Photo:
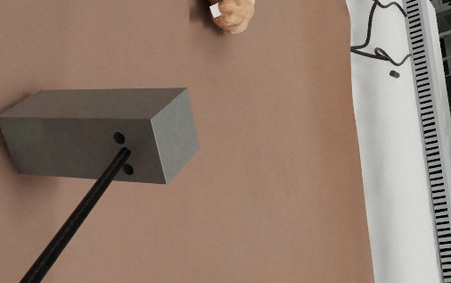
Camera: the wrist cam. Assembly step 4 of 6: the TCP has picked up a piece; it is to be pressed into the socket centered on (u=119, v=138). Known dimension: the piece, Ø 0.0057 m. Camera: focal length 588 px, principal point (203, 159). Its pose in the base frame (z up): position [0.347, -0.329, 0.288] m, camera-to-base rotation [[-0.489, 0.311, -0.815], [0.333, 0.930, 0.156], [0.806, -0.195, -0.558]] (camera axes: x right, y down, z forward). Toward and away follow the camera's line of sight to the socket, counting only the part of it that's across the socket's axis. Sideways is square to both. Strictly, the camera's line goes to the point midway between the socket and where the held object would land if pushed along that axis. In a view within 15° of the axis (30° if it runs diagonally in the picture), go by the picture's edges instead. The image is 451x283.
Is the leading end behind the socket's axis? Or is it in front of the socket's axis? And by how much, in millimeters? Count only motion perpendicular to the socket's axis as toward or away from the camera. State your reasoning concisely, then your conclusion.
Leading end at (125, 152), socket at (119, 138)
Gap along the axis ≈ 4.9 mm
Pushed straight in, it lands at (130, 147)
Its miss has a component of 2.0 px toward the viewer
Scale that way ≈ 1.41 px/mm
Offset = 2.0 / 1.41 = 1.4 mm
Answer: 1.4 mm in front

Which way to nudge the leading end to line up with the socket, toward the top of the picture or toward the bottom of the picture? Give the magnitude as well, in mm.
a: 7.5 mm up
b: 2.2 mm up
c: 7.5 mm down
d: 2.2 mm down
a

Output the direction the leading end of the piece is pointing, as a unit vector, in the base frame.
[-0.94, -0.17, -0.29]

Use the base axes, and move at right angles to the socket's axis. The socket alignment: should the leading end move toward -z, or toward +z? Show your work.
Move toward the bottom of the picture ≈ -7.5 mm, along [-0.17, 0.93, 0.32]
Move away from the viewer ≈ 1.4 mm, along [-0.06, 0.31, -0.95]
z: -7.5 × 0.32 + 1.4 × -0.95 = -3.7 mm
Answer: -z

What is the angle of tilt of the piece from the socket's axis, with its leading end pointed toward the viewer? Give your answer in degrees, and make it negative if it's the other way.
-16

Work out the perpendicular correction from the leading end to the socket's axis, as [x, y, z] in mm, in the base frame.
[1.2, -6.5, -3.7]

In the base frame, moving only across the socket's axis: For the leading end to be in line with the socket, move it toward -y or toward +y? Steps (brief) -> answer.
Move toward the bottom of the picture ≈ -7.5 mm, along [-0.17, 0.93, 0.32]
Move away from the viewer ≈ 1.4 mm, along [-0.06, 0.31, -0.95]
y: -7.5 × 0.93 + 1.4 × 0.31 = -6.5 mm
Answer: -y
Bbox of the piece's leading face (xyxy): [120, 147, 130, 157]
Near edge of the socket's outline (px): (122, 134)
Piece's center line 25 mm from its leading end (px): (110, 172)
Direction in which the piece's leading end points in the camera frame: [0.16, -0.40, 0.90]
